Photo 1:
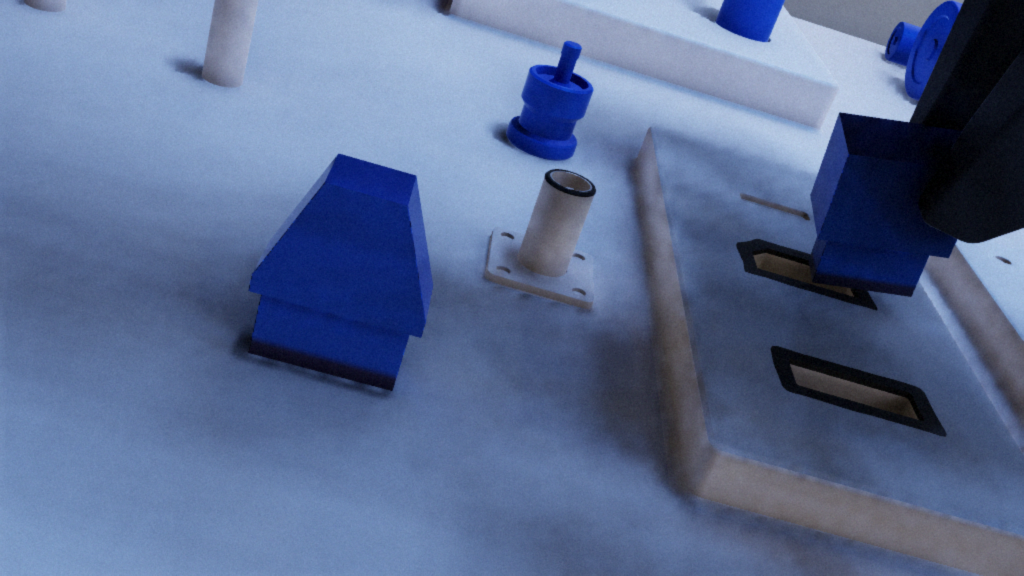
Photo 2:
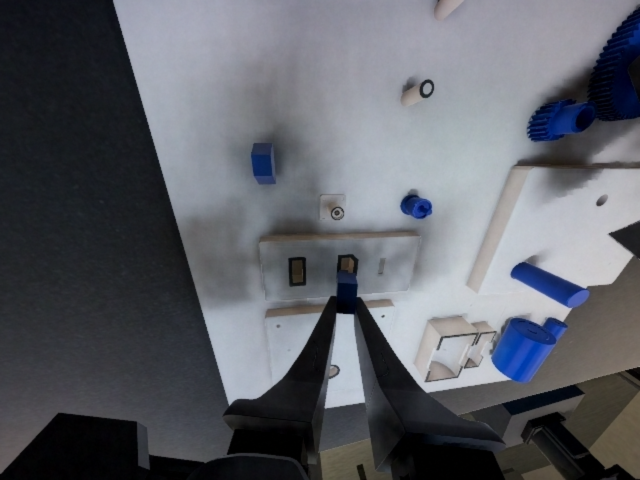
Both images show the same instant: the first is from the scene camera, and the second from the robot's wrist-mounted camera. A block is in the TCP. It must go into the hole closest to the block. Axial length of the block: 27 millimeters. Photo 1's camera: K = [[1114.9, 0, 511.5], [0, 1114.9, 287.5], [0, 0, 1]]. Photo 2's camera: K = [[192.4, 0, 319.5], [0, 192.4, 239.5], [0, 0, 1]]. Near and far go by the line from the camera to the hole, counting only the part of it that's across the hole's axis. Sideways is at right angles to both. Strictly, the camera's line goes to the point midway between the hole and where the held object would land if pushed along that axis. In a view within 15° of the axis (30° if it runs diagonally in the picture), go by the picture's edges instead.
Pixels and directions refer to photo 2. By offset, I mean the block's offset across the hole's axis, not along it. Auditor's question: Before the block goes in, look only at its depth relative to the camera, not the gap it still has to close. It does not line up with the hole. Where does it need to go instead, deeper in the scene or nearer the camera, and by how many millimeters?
Nearer the camera, 6.5 mm

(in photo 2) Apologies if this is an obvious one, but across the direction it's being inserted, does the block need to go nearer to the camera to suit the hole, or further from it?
nearer

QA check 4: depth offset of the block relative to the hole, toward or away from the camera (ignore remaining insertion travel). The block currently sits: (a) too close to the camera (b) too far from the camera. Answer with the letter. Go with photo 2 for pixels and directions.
b

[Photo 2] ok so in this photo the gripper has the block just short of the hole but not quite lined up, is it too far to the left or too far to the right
too far to the left

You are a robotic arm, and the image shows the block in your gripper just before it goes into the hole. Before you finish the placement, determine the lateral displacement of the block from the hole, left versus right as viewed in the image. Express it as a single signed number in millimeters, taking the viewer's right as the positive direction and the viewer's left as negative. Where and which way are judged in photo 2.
-5.6 mm

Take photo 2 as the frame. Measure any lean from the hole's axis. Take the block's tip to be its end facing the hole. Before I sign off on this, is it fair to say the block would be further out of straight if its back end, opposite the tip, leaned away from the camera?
No

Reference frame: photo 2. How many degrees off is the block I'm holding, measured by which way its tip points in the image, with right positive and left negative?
7°

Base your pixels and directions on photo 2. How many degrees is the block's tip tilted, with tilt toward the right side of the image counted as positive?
7°

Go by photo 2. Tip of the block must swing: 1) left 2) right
1
